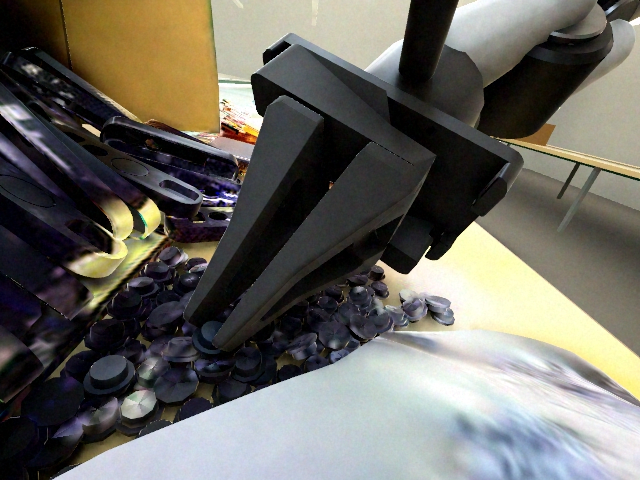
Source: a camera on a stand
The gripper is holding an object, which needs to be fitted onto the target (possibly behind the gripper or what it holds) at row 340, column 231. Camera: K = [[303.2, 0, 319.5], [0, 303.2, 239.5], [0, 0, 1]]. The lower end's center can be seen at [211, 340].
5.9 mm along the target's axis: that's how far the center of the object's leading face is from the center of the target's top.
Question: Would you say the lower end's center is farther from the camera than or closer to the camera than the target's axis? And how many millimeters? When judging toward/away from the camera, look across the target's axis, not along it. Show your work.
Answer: Lower end at [211, 340], target at [231, 340]
Gap along the axis ≈ 5.9 mm
Pushed straight on, it lands at [210, 352]
Its miss has a component of 11.1 px closer to the camera
Scale that way ≈ 2.09 px/mm
Offset = 11.1 / 2.09 = 5.3 mm
Final answer: Closer, 5.3 mm
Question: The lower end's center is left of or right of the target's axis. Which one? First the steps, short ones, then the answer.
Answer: Lower end at [211, 340], target at [231, 340]
Gap along the axis ≈ 5.9 mm
Pushed straight on, it lands at [210, 352]
Its miss has a component of 20.7 px left
Scale that way ≈ 2.82 px/mm
Offset = 20.7 / 2.82 = 7.3 mm
Final answer: Left
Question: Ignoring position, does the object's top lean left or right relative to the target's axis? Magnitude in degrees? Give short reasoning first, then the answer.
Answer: Lower end at [211, 340]
10 mm back along its center line: [219, 321]
If it were straight, that would be at [212, 318]
The difference has a component of 7.4 px right
At about 3.12 px/mm, that's 7.4 / 3.12 = 2.4 mm
Its top leans asin(2.4 / 10) = 14° that way, so its lower end points left
Final answer: Right, 14 deg
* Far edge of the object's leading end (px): [212, 326]
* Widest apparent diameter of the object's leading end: 38 px
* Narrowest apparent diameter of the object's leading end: 30 px
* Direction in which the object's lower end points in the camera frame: [-0.43, 0.80, 0.43]
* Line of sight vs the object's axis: 41 deg
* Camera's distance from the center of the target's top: 12.7 cm
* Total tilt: 15 deg
